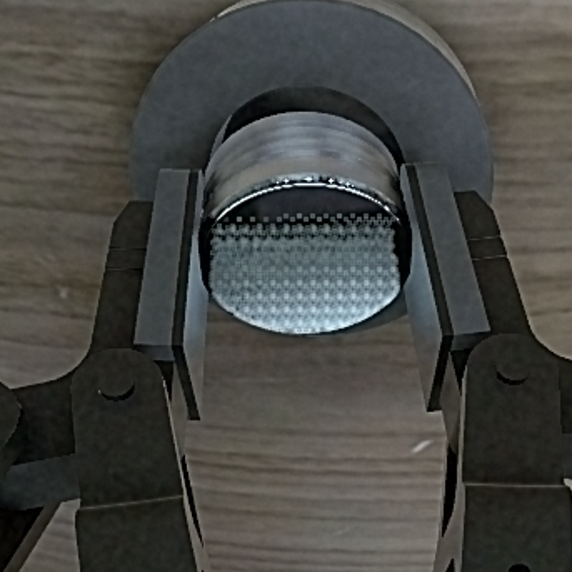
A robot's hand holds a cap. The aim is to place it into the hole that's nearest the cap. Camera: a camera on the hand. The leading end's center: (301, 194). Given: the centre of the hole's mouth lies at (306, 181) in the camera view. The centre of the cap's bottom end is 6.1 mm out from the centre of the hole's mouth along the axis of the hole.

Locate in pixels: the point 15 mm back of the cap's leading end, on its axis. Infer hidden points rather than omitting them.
(305, 249)

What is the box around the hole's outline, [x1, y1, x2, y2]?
[208, 85, 407, 268]

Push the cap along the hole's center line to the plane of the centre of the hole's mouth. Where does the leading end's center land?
(305, 182)

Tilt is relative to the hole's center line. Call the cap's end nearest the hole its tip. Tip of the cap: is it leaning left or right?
Left.

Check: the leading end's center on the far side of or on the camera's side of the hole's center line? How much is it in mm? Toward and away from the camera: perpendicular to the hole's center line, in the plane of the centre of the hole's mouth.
far side, 0.3 mm

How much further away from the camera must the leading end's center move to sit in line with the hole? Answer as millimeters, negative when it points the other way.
-0.3

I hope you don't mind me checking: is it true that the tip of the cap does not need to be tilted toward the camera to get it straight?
Yes

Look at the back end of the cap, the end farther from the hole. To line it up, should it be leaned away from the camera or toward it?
Toward it

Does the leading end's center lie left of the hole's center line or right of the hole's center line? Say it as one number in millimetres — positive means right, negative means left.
-0.1

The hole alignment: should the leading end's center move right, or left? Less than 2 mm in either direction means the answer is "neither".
neither

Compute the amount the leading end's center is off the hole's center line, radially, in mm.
0.3 mm
